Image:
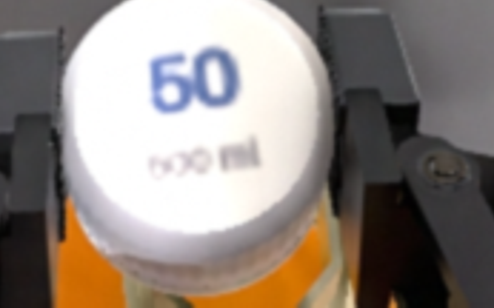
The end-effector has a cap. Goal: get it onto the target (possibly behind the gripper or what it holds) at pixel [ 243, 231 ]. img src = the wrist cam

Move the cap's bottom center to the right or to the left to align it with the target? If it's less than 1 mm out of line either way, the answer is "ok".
Right
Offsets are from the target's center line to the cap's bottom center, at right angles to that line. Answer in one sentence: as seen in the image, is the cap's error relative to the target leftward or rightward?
Its error is leftward.
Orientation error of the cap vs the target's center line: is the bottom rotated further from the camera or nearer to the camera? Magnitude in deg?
Further, 1 degree
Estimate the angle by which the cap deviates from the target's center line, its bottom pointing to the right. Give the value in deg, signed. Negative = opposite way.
-1
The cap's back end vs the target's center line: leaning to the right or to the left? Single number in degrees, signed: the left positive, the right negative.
-1
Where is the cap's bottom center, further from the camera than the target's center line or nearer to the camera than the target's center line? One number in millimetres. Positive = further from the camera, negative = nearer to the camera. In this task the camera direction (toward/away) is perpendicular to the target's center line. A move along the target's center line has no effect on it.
+6
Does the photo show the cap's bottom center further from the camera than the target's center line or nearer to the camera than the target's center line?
Further
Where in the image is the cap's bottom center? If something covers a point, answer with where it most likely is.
(196, 160)
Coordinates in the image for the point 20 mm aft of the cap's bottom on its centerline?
(195, 109)
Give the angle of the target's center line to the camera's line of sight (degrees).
14 degrees
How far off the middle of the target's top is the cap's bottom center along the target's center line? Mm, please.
Can't tell exactly from nearly end-on: about 6 to 27 mm. A side view would help.
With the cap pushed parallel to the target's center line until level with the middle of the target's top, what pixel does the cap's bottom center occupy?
(198, 187)
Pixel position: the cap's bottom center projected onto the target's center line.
(243, 206)
